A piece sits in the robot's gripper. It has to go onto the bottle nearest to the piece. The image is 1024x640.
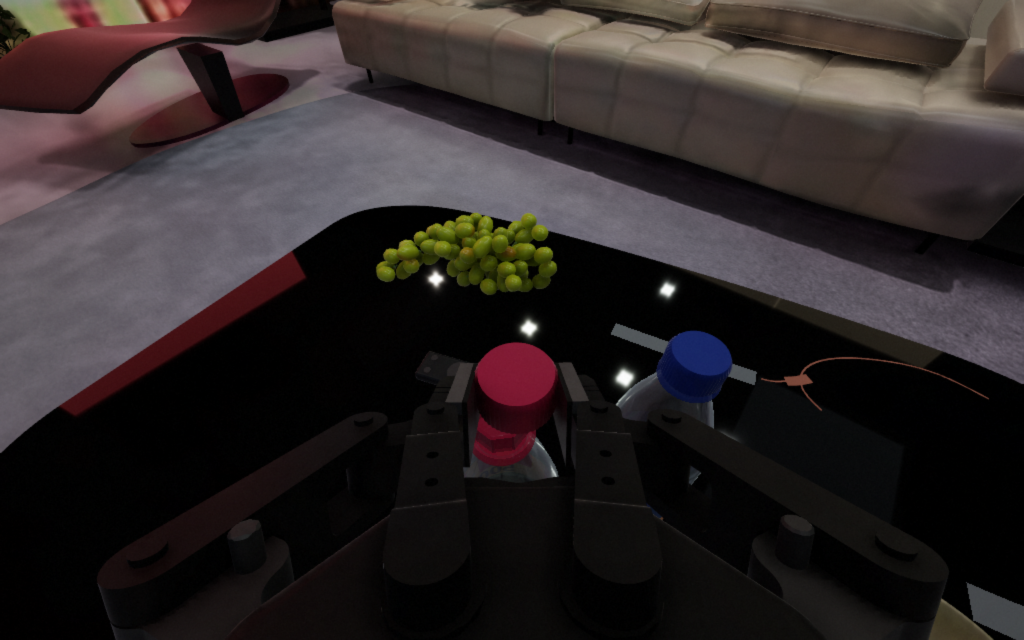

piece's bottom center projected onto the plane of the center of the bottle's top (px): (517, 425)
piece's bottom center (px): (516, 397)
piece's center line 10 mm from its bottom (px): (516, 382)
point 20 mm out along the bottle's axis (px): (497, 387)
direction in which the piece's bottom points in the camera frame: [0.01, 0.69, 0.73]
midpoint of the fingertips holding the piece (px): (516, 393)

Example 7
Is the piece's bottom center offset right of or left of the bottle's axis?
right

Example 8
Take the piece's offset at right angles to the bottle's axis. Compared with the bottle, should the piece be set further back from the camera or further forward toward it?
Further back

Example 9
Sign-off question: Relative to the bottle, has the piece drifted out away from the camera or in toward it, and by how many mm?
In toward the camera, 6.4 mm
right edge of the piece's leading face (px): (556, 394)
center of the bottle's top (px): (499, 413)
